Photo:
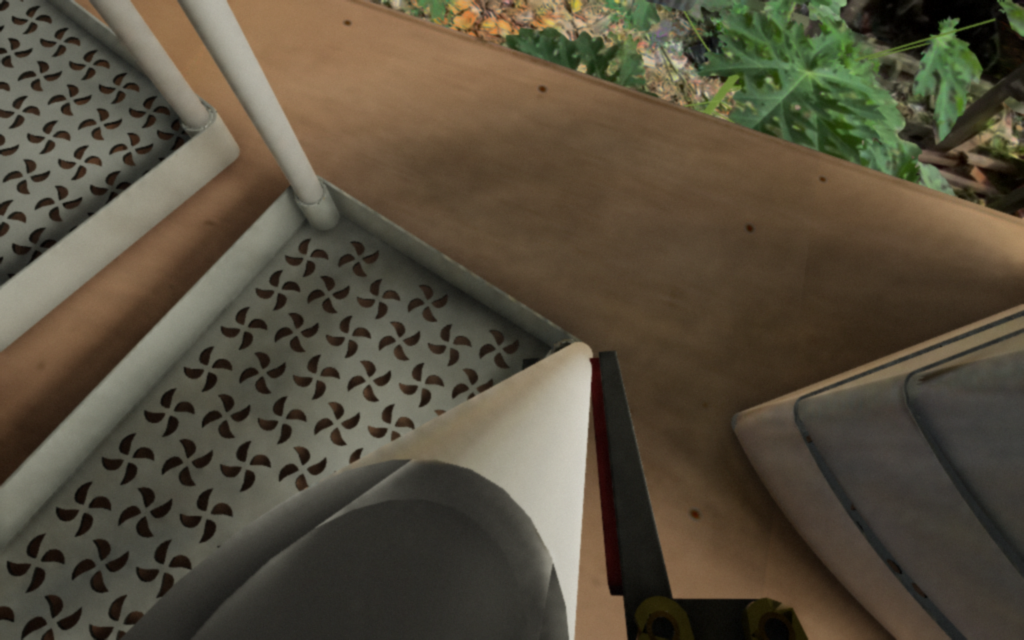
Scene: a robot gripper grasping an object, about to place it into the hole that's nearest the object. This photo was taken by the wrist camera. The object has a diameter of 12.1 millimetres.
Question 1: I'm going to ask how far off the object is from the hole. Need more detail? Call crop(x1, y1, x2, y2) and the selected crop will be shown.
crop(530, 310, 640, 420)
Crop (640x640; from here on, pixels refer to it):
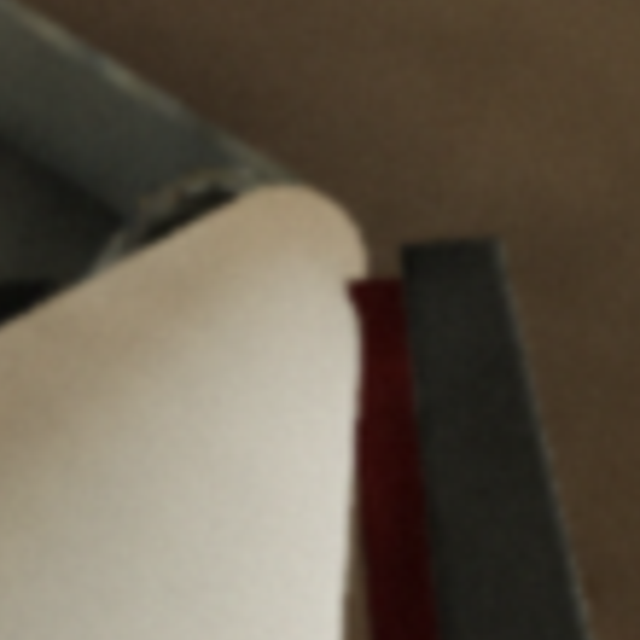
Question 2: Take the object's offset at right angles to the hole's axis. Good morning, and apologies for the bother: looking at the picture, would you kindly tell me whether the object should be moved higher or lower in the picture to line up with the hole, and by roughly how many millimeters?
Higher, by 2.6 mm
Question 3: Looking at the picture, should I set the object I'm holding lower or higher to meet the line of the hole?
higher
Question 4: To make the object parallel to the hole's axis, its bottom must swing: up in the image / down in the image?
Down
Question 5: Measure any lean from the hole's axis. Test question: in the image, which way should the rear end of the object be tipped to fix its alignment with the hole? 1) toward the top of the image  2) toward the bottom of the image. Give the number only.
1
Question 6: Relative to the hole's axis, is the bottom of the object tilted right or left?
Right
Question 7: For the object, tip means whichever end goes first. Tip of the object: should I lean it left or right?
Left.
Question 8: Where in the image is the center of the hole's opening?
(221, 262)
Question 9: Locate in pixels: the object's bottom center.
(283, 265)
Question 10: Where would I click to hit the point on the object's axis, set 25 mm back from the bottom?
(271, 285)
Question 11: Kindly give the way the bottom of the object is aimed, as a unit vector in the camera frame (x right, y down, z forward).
[0.17, 0.02, 0.98]
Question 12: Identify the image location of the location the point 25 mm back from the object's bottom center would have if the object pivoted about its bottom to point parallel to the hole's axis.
(370, 180)
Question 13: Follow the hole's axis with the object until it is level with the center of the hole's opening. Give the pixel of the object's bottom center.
(253, 295)
